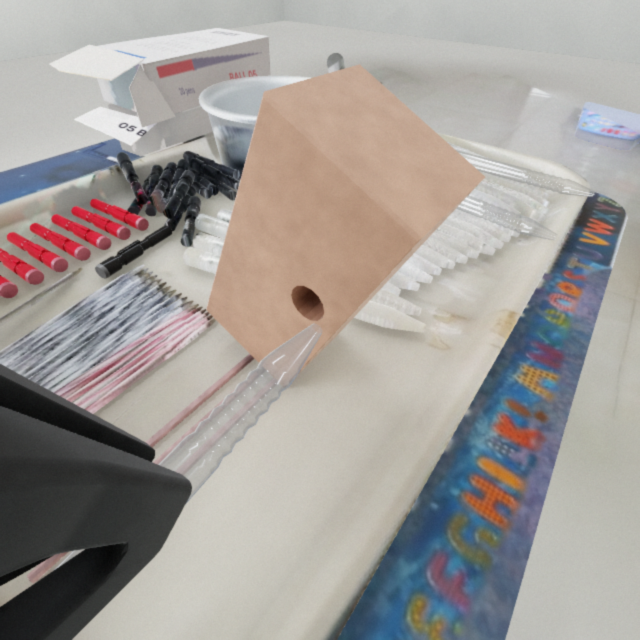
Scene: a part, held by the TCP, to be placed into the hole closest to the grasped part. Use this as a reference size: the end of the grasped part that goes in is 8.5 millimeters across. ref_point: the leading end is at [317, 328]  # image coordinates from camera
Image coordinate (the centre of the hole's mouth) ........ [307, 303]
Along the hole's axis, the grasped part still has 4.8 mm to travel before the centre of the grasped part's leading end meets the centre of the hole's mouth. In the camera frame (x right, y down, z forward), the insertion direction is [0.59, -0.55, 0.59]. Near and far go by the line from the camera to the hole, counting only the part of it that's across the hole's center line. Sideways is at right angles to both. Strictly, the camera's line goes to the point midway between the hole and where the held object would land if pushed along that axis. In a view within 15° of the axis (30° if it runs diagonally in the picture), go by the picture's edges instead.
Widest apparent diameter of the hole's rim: 42 px
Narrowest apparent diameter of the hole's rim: 24 px
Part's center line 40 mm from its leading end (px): [208, 444]
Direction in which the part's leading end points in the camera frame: [0.58, -0.62, 0.53]
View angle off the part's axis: 59°
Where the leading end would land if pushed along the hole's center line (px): [327, 318]

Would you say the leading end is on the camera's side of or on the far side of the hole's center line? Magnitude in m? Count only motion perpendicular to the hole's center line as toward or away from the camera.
Camera's side, 0.002 m

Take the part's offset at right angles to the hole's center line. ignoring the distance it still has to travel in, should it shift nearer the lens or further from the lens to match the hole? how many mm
further from the lens, 2 mm

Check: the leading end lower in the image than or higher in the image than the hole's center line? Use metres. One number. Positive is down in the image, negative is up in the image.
+0.007

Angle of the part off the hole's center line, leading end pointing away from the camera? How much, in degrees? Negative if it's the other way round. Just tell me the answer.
-4

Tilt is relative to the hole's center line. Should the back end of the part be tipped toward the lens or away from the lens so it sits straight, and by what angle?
Toward the lens, 4°
